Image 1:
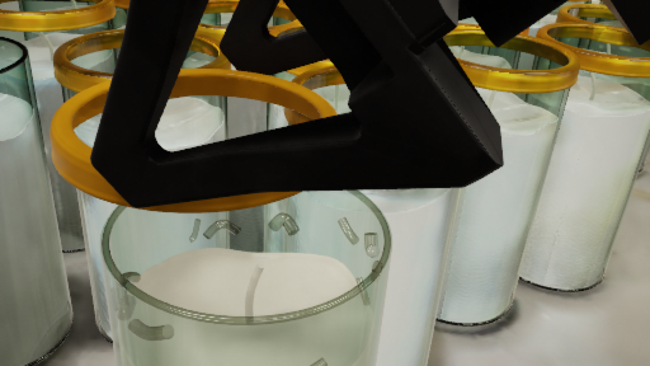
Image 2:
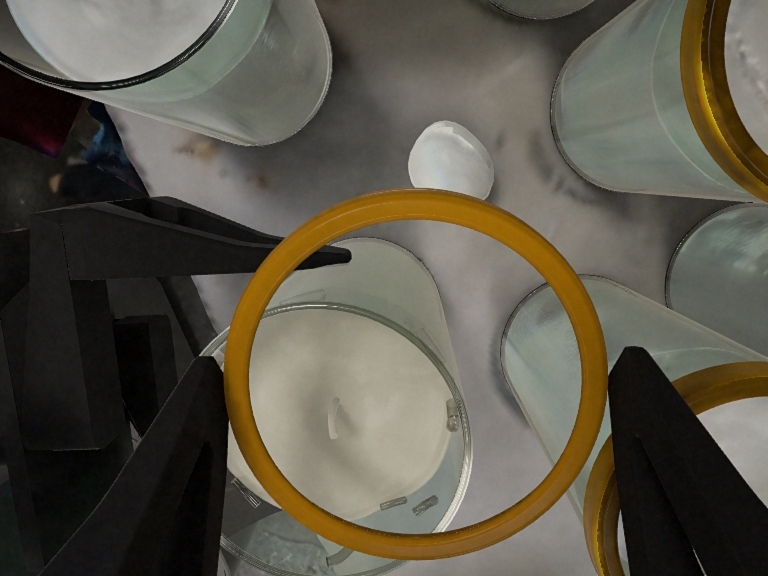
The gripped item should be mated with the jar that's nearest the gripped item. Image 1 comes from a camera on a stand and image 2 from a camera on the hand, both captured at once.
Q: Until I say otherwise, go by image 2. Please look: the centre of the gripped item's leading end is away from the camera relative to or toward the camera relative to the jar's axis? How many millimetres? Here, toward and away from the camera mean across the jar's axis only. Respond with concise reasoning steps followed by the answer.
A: Image 2: leading end at (413, 373), jar at (320, 450)
Image 1: leading end at (202, 142), jar at (250, 224)
Let g be the gap along the axis, d the offset away from image 2's camera, and s the offset to the right in image 2
s ≈ 16.7 mm
In image 2 it looks -20.2 mm out along the axis: 0.44 g + 0.89 d - 0.12 s = -20.2
In image 1 it looks 22.4 mm out along the axis: 0.84 g - 0.27 d + 0.47 s = 22.4
Solving: g = 9.3 mm, d = -25.0 mm
Answer: toward, 25.0 mm
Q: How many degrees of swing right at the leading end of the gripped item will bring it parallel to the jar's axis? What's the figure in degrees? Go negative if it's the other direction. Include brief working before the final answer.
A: Leading end at (413, 373)
10 mm back along its center line: (414, 389)
If it were straight, that would be at (413, 389)
The difference has a component of 0.4 px right
At about 5.25 px/mm, that's 0.4 / 5.25 = 0.1 mm
Its back end leans asin(0.1 / 10) = 1° that way, so its leading end points left
Answer: 1
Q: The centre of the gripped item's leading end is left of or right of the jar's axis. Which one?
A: right
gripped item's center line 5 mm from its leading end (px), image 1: (201, 125)
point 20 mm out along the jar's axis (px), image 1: (251, 151)
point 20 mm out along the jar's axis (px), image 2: (305, 494)
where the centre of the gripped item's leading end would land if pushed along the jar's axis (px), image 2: (413, 360)
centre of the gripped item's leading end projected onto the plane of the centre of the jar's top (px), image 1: (203, 172)
